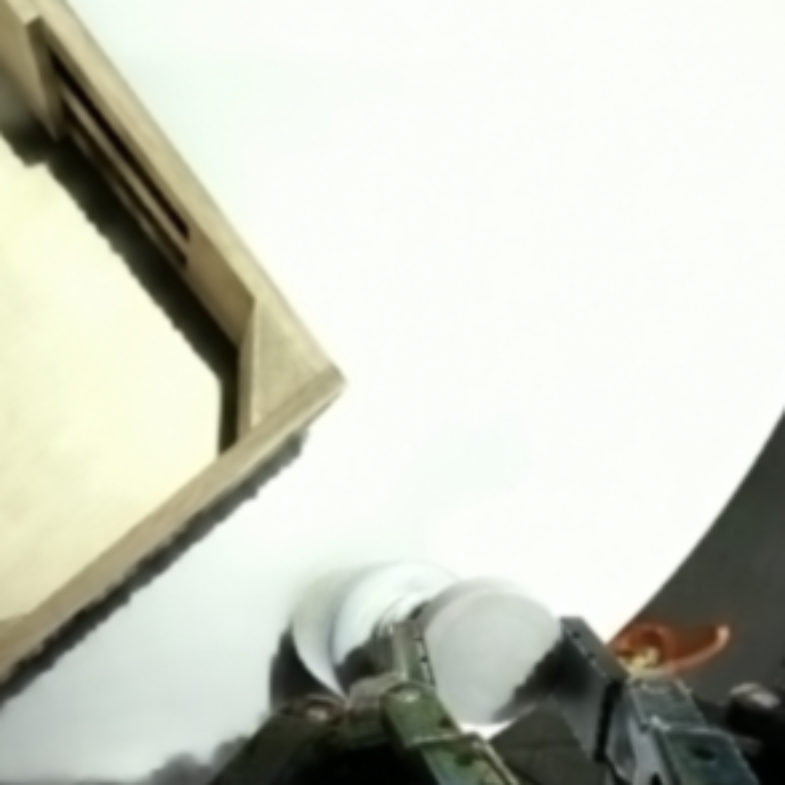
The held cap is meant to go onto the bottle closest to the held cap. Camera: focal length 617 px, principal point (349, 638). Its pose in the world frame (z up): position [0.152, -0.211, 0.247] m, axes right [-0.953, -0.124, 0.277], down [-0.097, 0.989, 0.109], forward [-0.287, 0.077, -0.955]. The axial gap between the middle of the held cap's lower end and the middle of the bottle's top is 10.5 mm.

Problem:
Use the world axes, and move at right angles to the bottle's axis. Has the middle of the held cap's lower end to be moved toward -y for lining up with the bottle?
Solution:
no

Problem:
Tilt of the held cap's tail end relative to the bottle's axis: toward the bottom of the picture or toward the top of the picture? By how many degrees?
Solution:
down, 21°

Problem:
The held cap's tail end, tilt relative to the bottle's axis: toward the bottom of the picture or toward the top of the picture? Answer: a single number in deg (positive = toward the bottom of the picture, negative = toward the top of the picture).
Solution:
21

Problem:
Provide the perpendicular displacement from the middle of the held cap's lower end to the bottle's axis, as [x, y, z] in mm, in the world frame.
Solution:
[5.6, 4.9, 0.0]

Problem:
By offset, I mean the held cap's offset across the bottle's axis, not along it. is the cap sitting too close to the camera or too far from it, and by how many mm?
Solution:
too far from the camera, 4.7 mm

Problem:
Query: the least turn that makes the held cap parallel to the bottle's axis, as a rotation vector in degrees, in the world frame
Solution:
[20, -13, 0]

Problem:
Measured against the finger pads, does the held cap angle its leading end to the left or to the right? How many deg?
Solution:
0°

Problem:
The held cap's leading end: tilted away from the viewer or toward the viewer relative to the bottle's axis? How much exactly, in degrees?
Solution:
away, 10°

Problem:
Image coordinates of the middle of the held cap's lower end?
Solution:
(482, 644)

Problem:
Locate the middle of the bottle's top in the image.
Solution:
(445, 655)

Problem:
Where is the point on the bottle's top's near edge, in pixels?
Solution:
(391, 640)

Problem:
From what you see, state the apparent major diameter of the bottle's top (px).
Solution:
120 px

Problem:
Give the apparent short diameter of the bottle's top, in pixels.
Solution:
107 px

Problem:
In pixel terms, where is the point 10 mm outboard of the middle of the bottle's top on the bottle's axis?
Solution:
(460, 660)

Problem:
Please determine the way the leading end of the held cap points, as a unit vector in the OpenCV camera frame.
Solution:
[-0.01, -0.41, 0.91]

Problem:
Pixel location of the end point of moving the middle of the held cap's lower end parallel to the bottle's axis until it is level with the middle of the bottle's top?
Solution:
(464, 640)

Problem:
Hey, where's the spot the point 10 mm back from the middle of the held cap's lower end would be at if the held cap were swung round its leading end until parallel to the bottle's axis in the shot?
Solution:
(500, 649)
